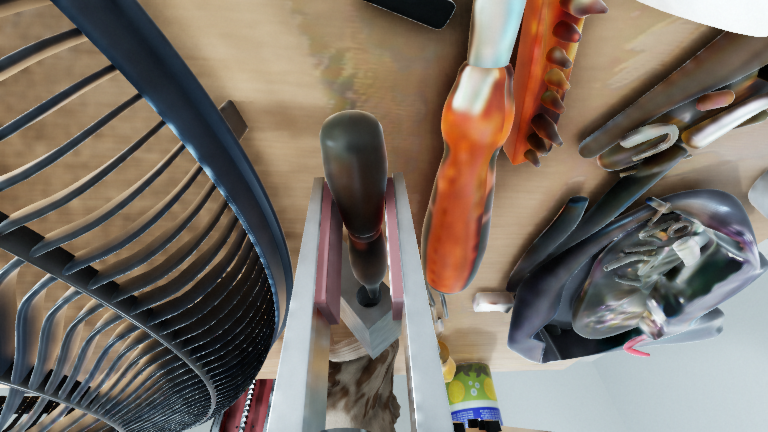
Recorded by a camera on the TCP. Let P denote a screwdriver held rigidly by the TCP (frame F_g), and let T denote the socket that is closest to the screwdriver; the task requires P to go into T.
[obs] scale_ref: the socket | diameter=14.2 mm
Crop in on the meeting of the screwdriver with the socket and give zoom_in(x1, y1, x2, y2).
zoom_in(320, 210, 420, 310)
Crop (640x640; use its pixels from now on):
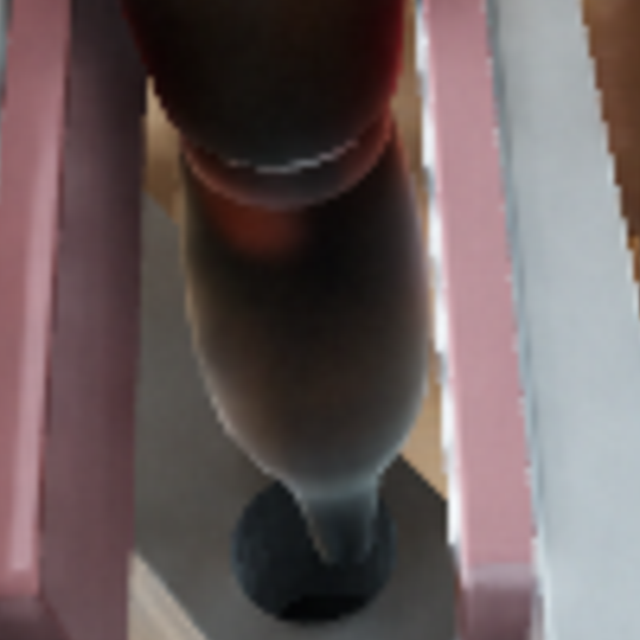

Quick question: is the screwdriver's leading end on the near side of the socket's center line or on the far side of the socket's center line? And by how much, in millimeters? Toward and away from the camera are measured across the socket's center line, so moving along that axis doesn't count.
0.6 mm to the near side

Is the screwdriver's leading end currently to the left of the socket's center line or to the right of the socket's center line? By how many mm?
2.5 mm right

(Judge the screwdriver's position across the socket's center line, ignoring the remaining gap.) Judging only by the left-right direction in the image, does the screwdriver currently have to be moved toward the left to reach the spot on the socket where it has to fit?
Yes

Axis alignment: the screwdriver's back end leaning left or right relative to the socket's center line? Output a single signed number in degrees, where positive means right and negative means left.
-1

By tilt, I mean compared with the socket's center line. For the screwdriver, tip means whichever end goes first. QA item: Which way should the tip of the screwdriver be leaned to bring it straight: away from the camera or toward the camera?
The tip should be leaned 3° toward the camera.

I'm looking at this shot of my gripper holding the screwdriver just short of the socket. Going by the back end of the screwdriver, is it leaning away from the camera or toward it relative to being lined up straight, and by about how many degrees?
Toward the camera, 3°

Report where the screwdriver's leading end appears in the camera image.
(344, 546)

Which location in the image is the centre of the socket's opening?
(314, 545)

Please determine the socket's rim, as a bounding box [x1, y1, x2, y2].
[229, 470, 399, 624]

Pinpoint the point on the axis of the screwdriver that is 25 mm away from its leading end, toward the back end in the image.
(324, 394)

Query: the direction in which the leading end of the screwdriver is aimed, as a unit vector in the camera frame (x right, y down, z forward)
[0.03, 0.66, 0.75]

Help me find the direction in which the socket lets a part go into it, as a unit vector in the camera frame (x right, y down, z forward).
[0.03, 0.70, 0.72]

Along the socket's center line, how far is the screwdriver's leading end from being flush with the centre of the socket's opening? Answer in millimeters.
0.1 mm

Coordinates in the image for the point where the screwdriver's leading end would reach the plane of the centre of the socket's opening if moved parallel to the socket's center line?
(344, 547)
